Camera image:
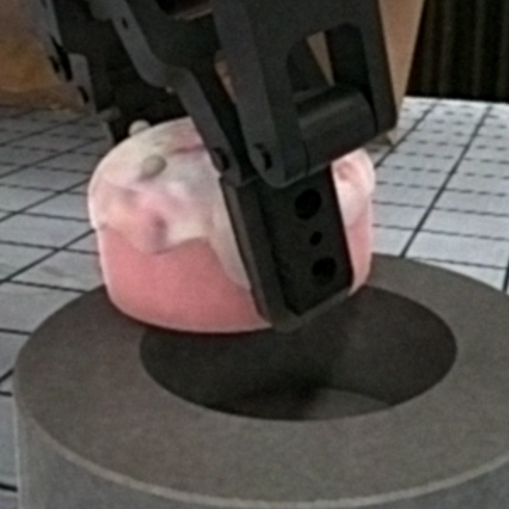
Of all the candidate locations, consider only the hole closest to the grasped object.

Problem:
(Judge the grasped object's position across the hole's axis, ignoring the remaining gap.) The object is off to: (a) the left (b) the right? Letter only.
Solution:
a

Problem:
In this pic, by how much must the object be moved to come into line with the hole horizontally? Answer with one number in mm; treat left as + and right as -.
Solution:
-14 mm

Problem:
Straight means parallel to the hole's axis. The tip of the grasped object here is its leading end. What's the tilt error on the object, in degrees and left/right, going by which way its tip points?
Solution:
4° right

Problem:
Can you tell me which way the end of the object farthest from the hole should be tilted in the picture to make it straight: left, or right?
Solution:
Right

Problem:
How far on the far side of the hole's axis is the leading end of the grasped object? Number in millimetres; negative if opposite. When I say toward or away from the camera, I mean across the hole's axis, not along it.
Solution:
+28

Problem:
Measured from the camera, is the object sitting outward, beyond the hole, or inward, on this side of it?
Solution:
Outward

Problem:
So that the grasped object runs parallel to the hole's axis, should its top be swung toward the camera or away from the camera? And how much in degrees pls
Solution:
2° away

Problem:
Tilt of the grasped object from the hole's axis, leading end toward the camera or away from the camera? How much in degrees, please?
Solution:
2° away

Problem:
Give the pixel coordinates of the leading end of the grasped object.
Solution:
[242, 276]

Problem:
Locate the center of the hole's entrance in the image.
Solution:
[300, 337]

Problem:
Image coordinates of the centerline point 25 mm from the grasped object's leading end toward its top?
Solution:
[234, 181]

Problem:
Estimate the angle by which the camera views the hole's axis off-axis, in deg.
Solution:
64

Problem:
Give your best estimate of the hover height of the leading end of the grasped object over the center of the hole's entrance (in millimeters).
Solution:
3

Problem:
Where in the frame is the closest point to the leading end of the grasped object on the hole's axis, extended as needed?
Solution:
[301, 324]

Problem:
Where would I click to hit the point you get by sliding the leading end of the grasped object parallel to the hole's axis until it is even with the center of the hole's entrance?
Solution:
[242, 288]
